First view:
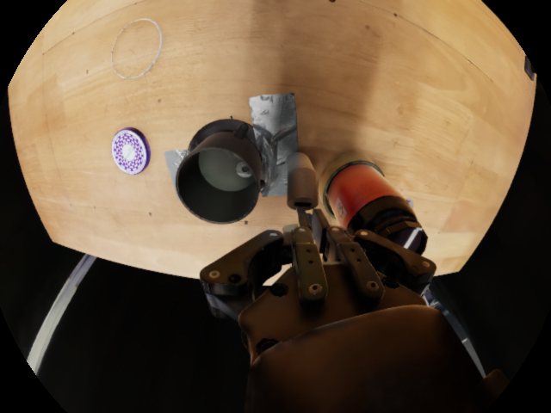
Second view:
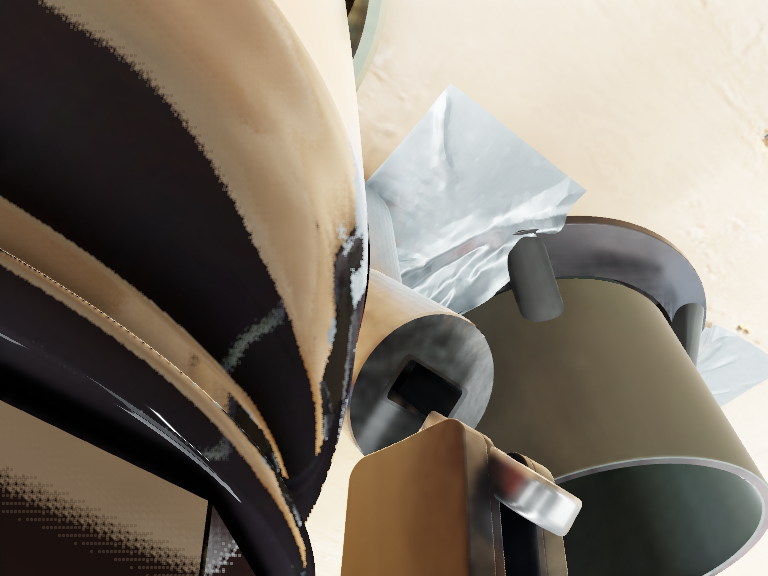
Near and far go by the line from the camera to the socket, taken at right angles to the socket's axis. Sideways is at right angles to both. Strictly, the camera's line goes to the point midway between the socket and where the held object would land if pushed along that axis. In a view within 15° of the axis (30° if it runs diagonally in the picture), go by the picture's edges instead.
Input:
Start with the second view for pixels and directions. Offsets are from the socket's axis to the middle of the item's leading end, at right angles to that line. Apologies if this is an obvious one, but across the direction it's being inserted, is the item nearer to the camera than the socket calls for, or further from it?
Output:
nearer
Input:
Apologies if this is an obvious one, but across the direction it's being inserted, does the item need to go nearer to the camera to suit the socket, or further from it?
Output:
further
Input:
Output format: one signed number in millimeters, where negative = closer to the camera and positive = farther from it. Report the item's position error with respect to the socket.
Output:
-2.3
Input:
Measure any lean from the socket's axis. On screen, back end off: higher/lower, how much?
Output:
Higher, 4.6°
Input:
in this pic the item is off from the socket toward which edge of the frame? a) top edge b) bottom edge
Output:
b
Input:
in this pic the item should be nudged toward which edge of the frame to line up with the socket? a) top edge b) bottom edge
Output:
a
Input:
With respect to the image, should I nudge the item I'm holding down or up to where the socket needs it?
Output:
up
